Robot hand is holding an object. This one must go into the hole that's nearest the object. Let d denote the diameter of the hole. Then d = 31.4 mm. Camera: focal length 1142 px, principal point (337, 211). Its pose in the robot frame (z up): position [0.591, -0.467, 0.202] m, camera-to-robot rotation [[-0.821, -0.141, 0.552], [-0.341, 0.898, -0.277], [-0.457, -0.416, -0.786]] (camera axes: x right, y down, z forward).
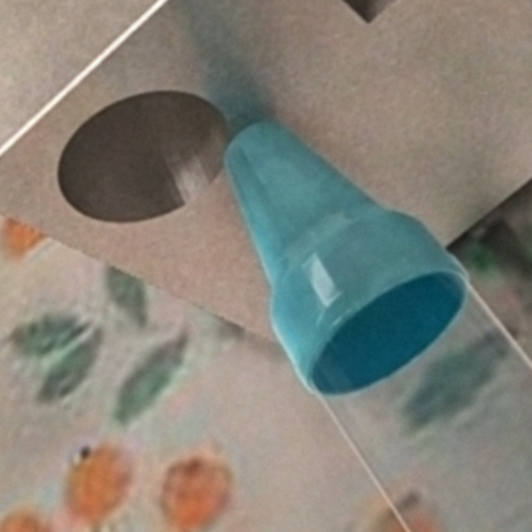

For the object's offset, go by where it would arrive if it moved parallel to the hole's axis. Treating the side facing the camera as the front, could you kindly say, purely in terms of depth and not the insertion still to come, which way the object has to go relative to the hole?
Toward the front
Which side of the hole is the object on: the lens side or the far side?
the far side
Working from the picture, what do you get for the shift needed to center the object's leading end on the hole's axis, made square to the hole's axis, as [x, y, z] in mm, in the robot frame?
[10.7, 12.2, 9.4]
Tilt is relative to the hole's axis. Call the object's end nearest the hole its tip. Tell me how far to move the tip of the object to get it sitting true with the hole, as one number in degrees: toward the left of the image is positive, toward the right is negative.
-7°
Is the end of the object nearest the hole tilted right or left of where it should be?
left
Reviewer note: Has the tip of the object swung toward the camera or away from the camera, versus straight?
The tip has swung 6° toward the camera.
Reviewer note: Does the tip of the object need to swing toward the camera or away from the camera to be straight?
The tip needs to swing 6° away from the camera.
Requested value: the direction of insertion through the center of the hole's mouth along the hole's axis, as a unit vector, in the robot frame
[0.75, -0.66, 0.00]
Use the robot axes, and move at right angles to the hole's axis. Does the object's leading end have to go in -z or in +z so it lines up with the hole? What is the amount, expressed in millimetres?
+z, 9.4 mm
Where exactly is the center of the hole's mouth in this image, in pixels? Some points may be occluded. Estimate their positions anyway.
(146, 159)
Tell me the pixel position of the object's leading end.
(252, 144)
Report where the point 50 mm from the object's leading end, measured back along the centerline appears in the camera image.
(405, 355)
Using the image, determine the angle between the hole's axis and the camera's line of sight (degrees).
47°
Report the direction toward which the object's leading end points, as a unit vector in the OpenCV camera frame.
[-0.52, -0.70, 0.50]
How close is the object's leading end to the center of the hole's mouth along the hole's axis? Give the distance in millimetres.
3.7 mm
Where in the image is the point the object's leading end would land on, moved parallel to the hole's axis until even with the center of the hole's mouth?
(245, 130)
